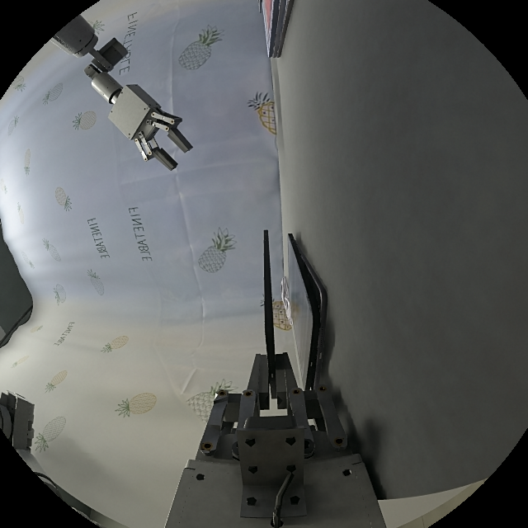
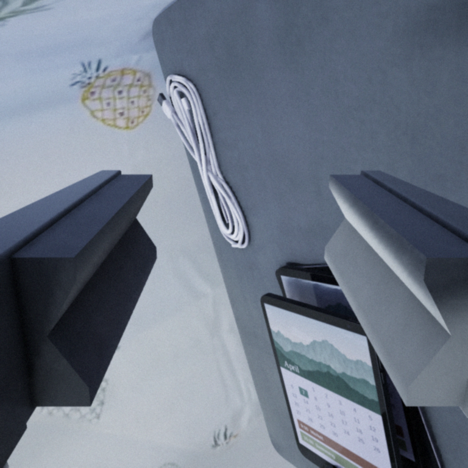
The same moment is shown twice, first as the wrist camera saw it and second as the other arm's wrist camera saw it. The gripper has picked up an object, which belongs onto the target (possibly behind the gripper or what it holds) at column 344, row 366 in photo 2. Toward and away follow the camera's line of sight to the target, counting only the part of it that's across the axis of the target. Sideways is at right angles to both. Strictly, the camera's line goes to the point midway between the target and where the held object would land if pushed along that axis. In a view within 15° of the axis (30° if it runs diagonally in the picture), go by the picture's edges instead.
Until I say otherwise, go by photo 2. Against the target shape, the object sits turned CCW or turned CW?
CW

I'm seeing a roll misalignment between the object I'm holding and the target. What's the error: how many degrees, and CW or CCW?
2.7° CW

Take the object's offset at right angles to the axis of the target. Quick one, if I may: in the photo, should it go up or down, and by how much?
Up, 16.5 mm
